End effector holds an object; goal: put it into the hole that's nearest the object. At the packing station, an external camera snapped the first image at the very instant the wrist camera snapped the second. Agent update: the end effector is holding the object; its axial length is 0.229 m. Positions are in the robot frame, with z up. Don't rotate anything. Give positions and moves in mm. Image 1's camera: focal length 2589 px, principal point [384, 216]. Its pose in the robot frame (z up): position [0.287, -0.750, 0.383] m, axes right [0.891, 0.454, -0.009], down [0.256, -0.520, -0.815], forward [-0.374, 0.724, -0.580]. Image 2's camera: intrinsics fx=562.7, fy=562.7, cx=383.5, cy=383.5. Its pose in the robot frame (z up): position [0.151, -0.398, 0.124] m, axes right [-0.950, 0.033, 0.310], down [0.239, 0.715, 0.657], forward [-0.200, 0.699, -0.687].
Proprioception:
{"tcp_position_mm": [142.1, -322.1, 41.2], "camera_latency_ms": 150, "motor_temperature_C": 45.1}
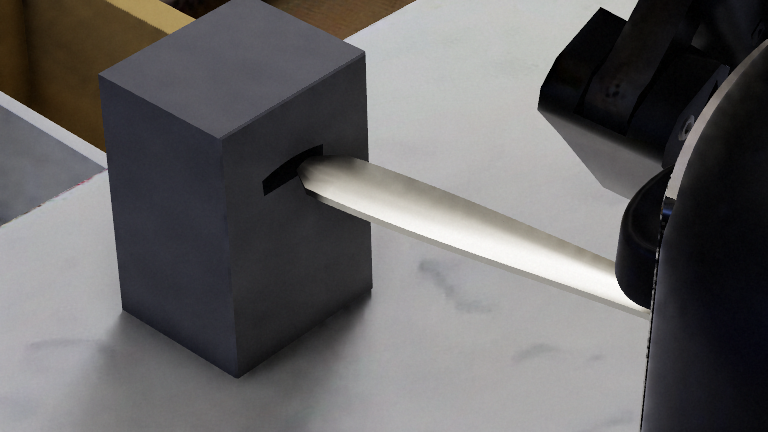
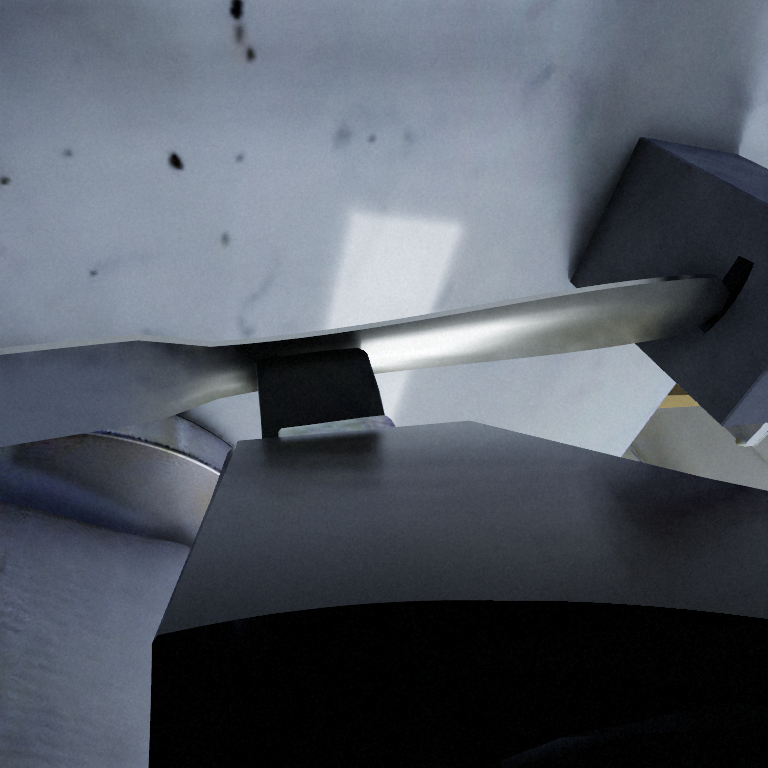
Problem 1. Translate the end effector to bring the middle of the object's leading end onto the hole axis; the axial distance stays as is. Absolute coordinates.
[142.1, -322.2, 38.8]
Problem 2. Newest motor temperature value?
45.1 C
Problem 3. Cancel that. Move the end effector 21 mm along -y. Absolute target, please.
[142.1, -343.1, 41.2]
